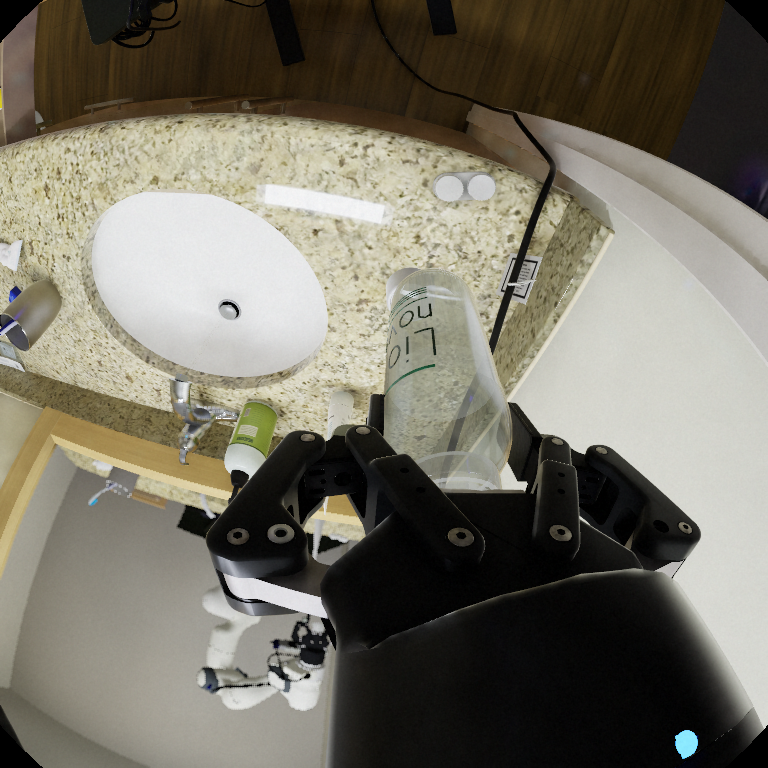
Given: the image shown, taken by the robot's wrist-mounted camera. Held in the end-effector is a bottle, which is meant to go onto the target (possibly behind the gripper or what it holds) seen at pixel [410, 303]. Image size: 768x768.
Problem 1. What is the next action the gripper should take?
Move the bottle 14.9 mm left and 3.3 mm to the far side. Then push it straight on.
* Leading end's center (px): (432, 303)
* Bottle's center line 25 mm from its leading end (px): (435, 324)
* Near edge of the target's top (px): (409, 282)
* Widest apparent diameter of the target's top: 47 px
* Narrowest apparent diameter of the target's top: 39 px
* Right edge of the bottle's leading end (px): (472, 301)
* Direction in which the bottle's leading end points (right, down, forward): [0.04, -0.71, 0.71]
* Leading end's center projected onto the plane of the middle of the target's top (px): (432, 298)
